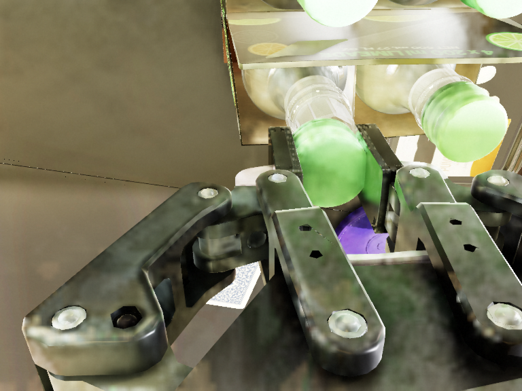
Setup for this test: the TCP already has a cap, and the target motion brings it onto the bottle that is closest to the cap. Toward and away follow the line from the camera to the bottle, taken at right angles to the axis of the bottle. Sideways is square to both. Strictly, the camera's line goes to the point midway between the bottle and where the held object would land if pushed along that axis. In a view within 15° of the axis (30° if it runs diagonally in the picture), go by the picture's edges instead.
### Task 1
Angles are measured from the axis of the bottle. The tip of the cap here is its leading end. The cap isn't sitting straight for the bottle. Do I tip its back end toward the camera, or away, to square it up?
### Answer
Away
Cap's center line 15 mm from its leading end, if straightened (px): (331, 174)
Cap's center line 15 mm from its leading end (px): (329, 170)
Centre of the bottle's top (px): (330, 139)
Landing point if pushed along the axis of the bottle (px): (319, 147)

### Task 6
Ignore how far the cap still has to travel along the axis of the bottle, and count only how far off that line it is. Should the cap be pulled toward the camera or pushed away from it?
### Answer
pulled
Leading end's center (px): (321, 151)
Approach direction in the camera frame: [-0.11, -0.57, 0.82]
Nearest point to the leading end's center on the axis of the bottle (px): (332, 142)
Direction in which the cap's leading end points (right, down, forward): [-0.06, -0.49, 0.87]
